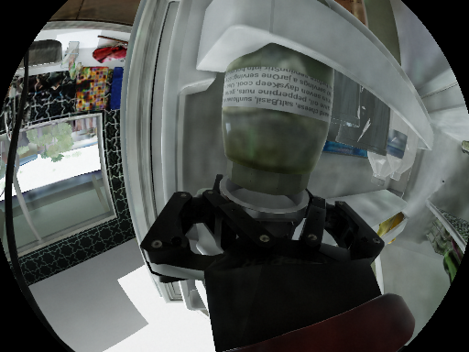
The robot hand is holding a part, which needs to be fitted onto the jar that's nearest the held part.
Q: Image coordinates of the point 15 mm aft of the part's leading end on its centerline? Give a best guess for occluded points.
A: [262, 202]
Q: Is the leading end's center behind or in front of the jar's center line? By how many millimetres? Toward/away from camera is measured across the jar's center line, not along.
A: Can't tell exactly from this view: probably between 11 mm in front and 0 mm. I'd look again from closer, or from another side.
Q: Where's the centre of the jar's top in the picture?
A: [266, 177]
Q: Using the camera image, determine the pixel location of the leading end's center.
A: [265, 186]
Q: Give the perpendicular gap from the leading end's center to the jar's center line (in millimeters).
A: 6 mm
